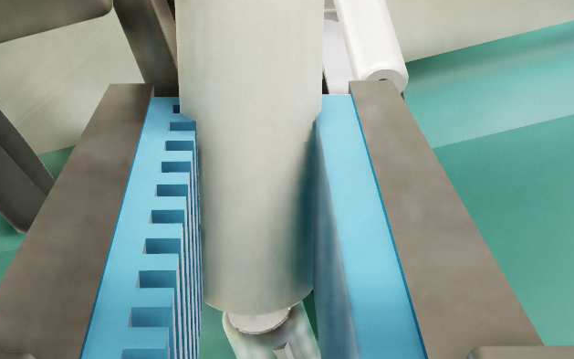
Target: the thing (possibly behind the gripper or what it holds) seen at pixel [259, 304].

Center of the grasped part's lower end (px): [252, 279]
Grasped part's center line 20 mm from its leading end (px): [250, 63]
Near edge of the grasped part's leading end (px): [271, 317]
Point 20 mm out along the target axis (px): [197, 145]
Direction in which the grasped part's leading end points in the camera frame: [0.01, 0.86, 0.51]
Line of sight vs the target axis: 39.5 degrees
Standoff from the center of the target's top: 3.9 mm
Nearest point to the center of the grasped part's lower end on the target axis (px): [248, 277]
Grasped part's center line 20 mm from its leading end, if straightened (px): [186, 109]

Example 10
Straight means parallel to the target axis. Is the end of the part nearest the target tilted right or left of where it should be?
left

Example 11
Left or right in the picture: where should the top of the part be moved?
Left

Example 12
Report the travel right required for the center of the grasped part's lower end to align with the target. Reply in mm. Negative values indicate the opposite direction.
-0.2

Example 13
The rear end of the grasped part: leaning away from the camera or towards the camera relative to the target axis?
Away

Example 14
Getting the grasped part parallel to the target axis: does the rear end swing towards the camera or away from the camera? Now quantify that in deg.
Towards, 11.9 degrees
